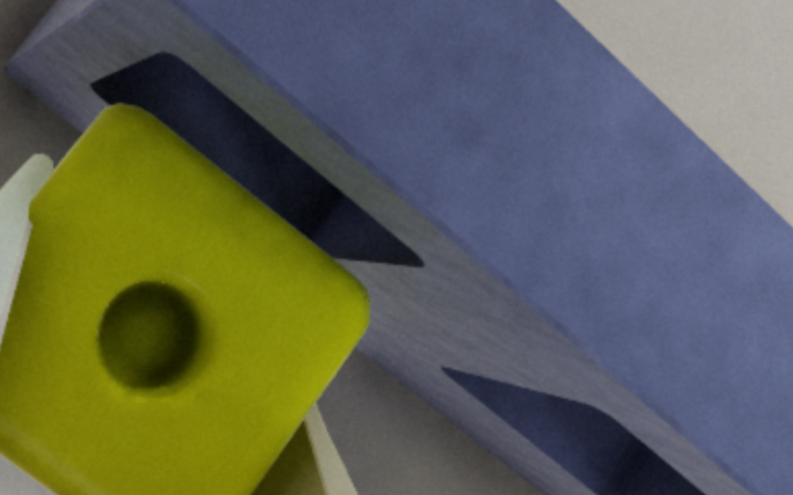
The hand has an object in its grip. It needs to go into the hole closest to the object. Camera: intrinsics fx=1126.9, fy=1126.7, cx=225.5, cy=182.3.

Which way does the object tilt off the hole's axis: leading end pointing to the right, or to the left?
Right
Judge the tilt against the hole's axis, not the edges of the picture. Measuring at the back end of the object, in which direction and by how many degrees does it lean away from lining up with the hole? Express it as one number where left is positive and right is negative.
+2°
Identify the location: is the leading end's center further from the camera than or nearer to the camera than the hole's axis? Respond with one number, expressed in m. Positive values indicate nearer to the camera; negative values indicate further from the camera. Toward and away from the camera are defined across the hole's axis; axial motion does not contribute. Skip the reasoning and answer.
-0.0002
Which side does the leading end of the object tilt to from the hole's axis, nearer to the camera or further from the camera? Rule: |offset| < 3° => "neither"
neither
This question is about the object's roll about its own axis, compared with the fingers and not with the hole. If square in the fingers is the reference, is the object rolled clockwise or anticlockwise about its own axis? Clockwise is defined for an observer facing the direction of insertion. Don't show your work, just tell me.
Anticlockwise
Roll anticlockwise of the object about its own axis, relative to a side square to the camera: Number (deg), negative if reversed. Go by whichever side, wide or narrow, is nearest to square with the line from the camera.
-8
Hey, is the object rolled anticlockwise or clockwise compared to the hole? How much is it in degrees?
Anticlockwise, 8°
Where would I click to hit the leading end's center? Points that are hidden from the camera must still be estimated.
[223, 205]
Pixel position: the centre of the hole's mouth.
[243, 168]
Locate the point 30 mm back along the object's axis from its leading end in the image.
[59, 423]
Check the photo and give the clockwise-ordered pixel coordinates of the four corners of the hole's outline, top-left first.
[85, 85], [169, 48], [434, 269], [296, 254]
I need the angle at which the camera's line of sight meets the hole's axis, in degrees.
76°
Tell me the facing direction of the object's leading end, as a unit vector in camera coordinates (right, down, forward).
[0.59, -0.78, 0.19]
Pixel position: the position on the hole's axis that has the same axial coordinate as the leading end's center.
[219, 201]
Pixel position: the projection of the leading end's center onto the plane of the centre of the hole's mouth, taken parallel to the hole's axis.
[247, 171]
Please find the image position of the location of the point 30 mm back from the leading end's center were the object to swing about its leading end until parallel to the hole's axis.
[66, 428]
